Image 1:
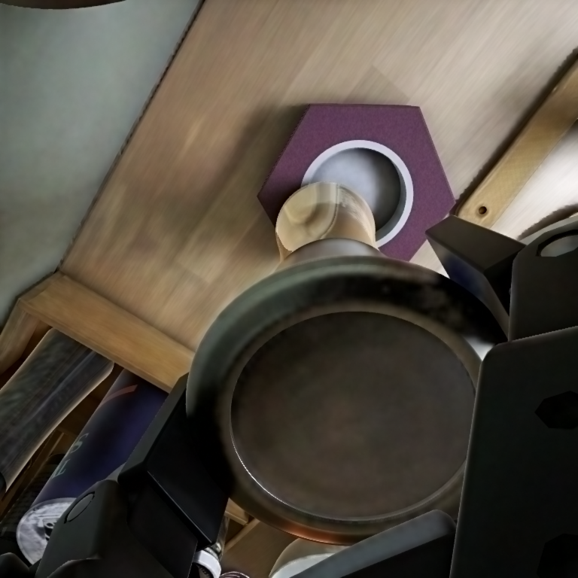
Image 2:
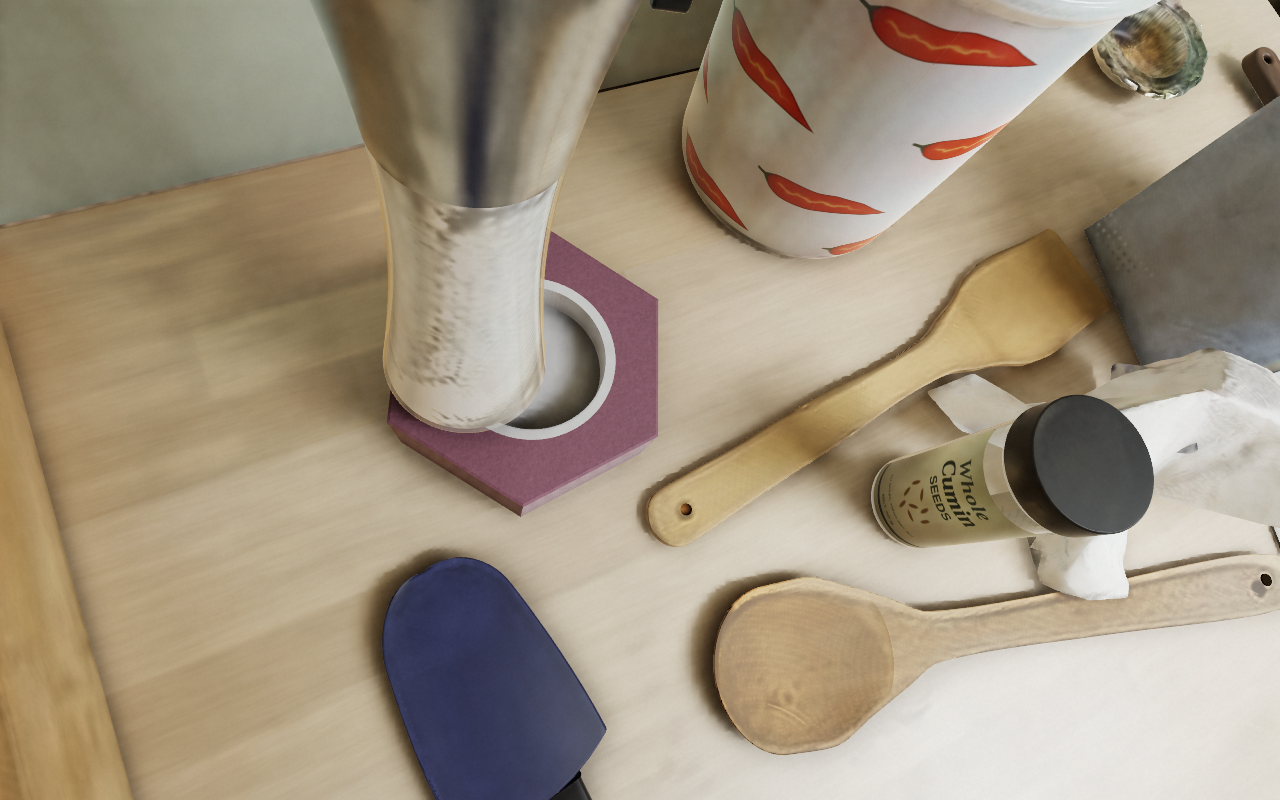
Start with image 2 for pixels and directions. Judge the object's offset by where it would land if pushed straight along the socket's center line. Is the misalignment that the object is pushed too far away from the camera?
No
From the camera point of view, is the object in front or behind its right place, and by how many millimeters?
In front, 4.9 mm
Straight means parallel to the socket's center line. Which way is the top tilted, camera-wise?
Away from the camera.
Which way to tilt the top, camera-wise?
Toward the camera.
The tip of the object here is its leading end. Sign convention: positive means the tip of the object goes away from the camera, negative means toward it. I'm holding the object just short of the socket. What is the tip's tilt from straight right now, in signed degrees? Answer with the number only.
-6
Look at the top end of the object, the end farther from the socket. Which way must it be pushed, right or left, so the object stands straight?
Left
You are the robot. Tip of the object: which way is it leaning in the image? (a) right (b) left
b
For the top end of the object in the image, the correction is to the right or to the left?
left
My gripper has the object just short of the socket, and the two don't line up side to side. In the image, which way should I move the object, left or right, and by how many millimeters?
Right, 25.7 mm
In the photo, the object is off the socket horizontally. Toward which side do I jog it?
The right side
